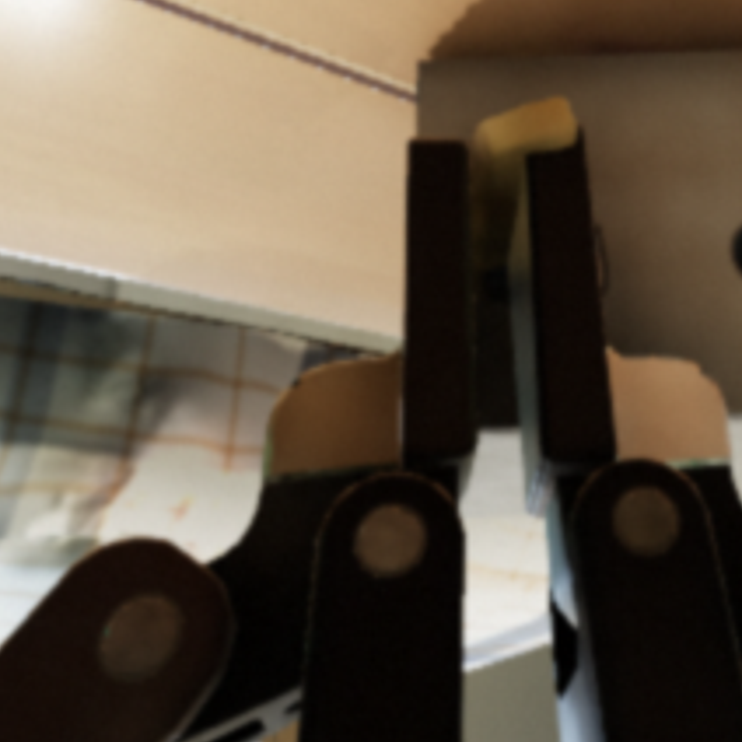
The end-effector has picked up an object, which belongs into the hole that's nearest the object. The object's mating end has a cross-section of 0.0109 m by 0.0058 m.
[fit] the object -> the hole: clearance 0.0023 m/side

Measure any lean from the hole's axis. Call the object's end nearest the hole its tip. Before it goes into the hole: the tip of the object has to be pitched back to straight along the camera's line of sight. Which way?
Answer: Away from the lens
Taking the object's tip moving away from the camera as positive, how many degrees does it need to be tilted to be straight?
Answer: 4°
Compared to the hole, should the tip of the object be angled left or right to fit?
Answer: Right.
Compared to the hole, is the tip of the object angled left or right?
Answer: Left.
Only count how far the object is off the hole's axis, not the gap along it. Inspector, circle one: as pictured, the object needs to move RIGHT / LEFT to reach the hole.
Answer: Right
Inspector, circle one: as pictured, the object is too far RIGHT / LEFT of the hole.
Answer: Left
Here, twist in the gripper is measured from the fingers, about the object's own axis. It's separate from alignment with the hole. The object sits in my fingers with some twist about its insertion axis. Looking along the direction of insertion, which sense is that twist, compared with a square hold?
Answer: Counterclockwise
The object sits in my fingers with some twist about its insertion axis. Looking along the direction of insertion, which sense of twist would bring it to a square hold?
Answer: Clockwise
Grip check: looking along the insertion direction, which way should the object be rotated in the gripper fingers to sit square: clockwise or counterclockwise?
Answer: Clockwise
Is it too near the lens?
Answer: No
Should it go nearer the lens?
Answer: Yes
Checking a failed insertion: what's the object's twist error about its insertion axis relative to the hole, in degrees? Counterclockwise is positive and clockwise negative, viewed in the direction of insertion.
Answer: 18°
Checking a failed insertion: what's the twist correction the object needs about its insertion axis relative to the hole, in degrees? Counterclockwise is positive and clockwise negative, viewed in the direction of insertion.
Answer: -18°
